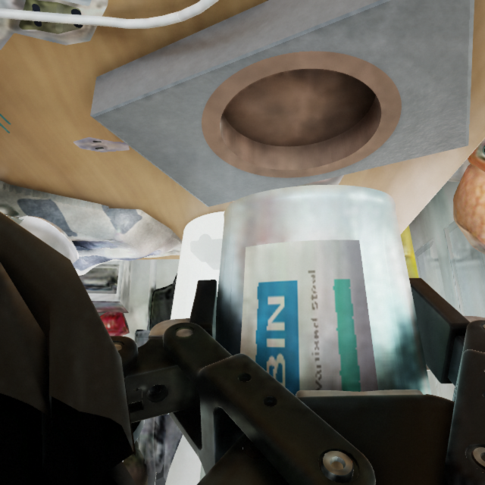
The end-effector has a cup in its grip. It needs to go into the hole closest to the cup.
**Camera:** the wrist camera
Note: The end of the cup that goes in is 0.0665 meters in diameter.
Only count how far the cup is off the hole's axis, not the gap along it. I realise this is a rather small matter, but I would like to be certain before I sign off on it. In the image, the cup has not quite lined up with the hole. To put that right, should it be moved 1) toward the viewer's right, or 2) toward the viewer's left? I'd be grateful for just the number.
2

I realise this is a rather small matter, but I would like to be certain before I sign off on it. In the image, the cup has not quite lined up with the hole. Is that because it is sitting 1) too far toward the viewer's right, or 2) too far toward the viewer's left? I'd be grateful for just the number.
1

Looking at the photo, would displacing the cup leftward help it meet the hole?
Yes

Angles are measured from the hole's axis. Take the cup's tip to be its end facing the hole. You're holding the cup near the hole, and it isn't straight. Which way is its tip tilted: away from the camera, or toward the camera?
toward

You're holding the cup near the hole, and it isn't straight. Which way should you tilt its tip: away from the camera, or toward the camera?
away
